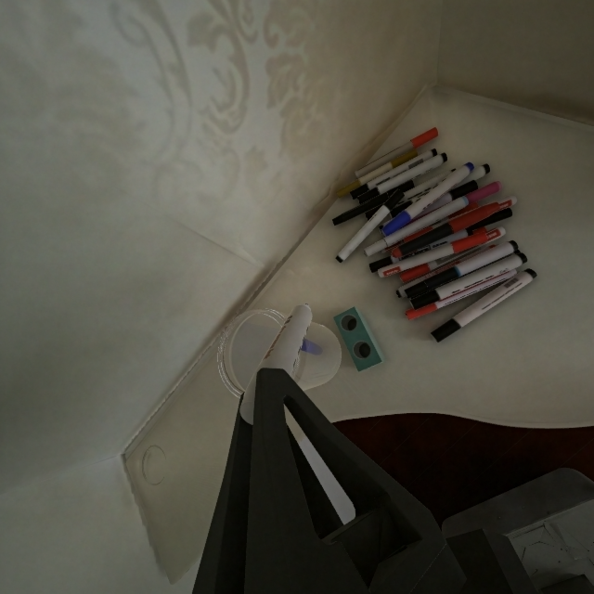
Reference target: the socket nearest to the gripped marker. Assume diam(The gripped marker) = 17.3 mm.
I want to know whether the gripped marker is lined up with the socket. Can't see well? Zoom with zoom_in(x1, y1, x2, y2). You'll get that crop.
zoom_in(250, 260, 380, 390)
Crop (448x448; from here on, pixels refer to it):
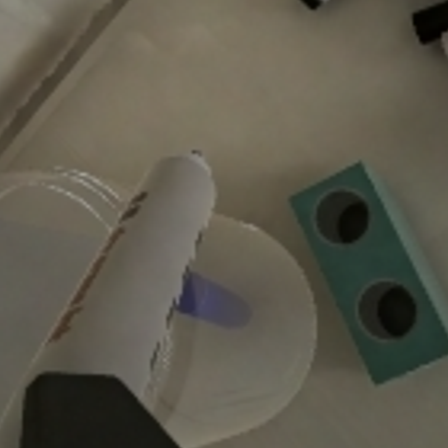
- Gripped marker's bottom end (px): [196, 154]
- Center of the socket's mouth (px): [341, 217]
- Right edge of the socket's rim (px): [369, 215]
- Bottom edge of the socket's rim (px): [343, 244]
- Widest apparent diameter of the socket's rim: 55 px
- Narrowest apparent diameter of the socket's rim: 54 px
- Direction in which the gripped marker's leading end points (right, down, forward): [0.21, -0.33, 0.92]
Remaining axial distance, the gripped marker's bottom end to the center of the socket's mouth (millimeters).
Hard to tell from nearly end-on: about 137 to 173 mm. A look from the side would settle it.
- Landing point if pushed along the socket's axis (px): [332, 217]
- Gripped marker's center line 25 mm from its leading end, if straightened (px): [155, 134]
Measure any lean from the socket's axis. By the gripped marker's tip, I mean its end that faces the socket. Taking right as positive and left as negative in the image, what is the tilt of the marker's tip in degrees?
-9°
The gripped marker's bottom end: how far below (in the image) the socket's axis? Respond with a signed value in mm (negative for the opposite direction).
0.0
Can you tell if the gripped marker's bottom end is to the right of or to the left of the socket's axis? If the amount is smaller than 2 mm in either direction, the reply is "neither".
Left
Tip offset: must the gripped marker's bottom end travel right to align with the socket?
Yes
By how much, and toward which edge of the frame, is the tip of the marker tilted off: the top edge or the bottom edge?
32° toward the top edge
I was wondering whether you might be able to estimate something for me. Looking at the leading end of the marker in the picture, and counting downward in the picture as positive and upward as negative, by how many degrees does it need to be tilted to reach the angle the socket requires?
+32°
